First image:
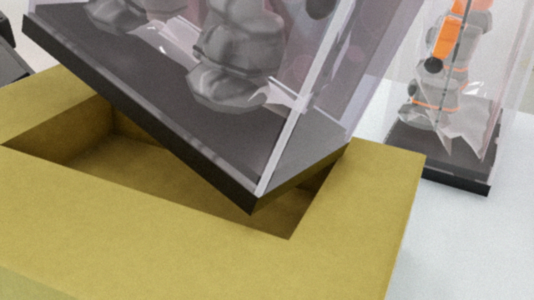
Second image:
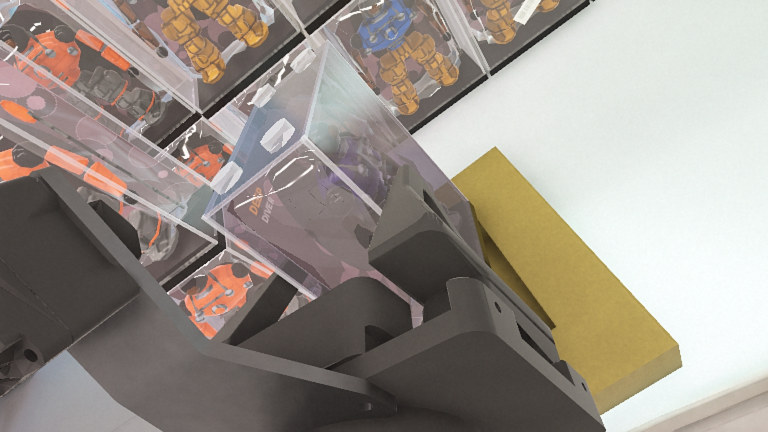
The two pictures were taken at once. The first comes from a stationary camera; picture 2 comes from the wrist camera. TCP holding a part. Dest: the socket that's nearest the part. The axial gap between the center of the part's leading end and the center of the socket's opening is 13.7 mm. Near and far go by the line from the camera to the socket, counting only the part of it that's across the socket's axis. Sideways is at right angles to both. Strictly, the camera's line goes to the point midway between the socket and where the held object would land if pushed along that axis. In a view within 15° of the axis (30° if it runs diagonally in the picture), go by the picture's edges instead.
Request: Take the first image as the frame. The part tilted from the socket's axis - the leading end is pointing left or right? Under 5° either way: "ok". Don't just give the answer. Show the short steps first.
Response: Leading end at (186, 95)
20 mm back along its center line: (205, 31)
If it were straight, that would be at (185, 25)
The difference has a component of 20.3 px right
At about 3.84 px/mm, that's 20.3 / 3.84 = 5.3 mm
Its tail end leans asin(5.3 / 20) = 15° that way, so its leading end points left
So: Left
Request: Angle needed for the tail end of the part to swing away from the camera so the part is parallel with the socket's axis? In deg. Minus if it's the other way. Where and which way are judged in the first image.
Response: 6
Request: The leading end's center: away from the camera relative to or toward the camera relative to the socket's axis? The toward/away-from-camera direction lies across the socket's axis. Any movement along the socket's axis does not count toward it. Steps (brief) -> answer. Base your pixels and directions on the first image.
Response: The first image: leading end at (186, 95), socket at (179, 147)
The second image: leading end at (448, 282), socket at (467, 284)
Let g be the gap along the axis, d the offset away from the first image's camera, and s the offset to the right in the first image
s ≈ 2.2 mm
In the first image it looks 14.6 mm out along the axis: 0.87 g + 0.5 d = 14.6
In the second image it looks 5.8 mm across the axis (down is positive): 0.94 d + 0.33 s = 5.8
Solving: g = 13.7 mm, d = 5.4 mm
So: Away
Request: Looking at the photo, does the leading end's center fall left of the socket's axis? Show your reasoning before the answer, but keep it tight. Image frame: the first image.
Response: Leading end at (186, 95), socket at (179, 147)
Gap along the axis ≈ 13.7 mm
Pushed straight in, it lands at (186, 137)
Its miss has a component of 7.6 px right
Scale that way ≈ 3.48 px/mm
Offset = 7.6 / 3.48 = 2.2 mm
So: No
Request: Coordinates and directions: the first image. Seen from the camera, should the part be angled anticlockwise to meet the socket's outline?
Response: Yes
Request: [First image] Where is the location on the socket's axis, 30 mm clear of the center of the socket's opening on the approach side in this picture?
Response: (177, 46)
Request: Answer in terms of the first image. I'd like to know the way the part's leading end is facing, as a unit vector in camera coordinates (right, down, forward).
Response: [-0.34, 0.78, 0.52]
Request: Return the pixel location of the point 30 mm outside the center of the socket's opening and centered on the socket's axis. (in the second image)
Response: (443, 260)
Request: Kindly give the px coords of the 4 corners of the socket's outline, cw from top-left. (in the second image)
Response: (400, 252), (466, 204), (556, 326), (469, 383)
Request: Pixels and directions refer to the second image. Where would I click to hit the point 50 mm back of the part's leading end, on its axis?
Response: (384, 221)
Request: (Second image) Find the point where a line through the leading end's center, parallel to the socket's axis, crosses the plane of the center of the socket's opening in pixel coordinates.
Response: (459, 292)
